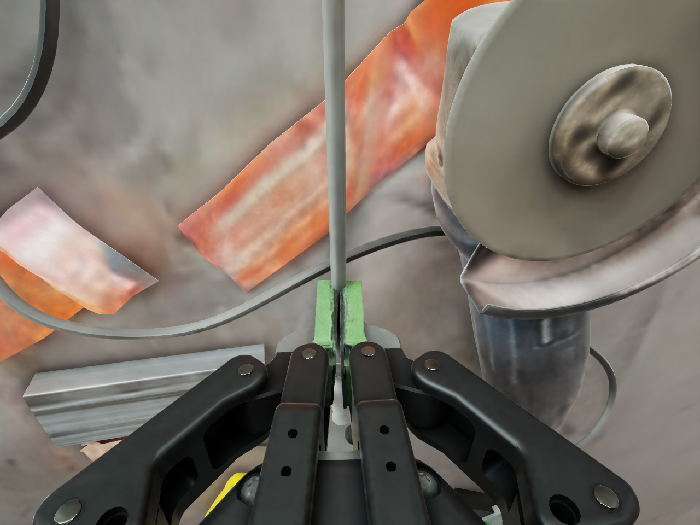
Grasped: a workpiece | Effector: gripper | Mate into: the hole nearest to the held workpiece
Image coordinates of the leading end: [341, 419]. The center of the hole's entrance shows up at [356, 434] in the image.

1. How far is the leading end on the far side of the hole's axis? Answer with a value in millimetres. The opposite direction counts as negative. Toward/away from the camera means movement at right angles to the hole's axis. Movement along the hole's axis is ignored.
-2.3
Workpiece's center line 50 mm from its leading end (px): [340, 349]
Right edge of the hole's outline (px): [369, 434]
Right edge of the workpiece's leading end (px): [350, 419]
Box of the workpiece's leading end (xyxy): [332, 411, 350, 427]
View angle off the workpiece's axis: 36°
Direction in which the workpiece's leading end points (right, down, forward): [0.00, 0.85, 0.53]
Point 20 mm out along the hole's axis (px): [357, 410]
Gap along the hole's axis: 16.3 mm
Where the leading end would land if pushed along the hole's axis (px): [341, 437]
